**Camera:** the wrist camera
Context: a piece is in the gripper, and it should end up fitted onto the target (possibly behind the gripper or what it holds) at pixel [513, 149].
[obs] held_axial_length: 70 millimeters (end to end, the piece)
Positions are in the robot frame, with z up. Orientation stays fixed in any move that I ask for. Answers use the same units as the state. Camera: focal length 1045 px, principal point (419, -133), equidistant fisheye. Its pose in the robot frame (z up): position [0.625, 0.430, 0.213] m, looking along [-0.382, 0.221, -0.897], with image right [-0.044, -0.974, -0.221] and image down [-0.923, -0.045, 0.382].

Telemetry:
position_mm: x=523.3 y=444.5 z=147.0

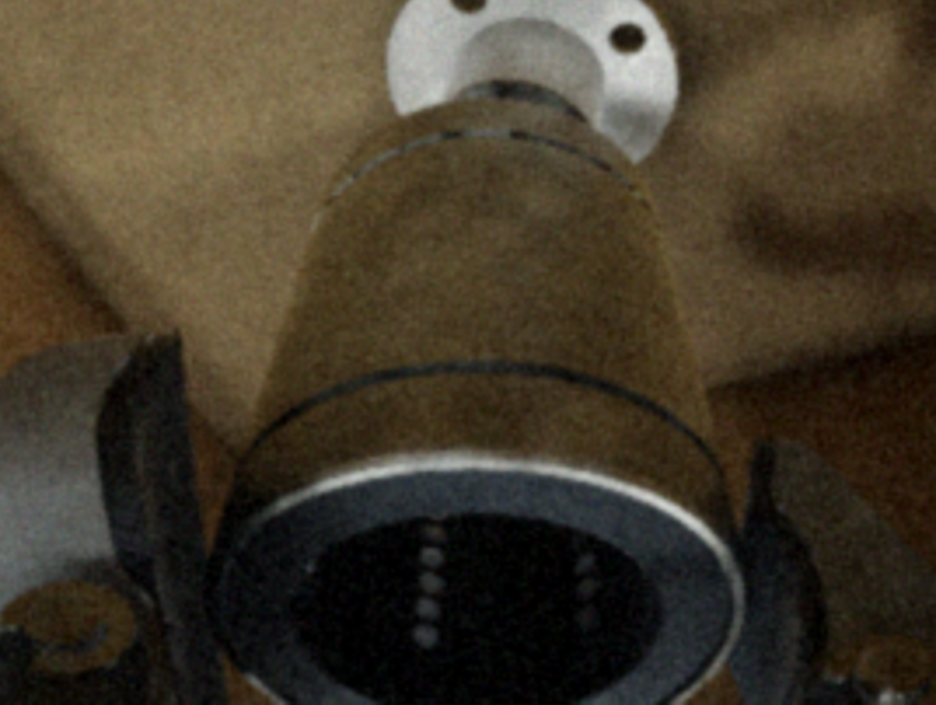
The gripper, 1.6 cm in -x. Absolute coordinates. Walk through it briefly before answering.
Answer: Now at x=523.3 y=444.5 z=147.0
Move by x=-16.0 y=0.0 z=0.0
x: 523.3 - 16.0 = 507.3
y: 444.5 + 0.0 = 444.5
z: 147.0 + 0.0 = 147.0
=> x=507.3 y=444.5 z=147.0
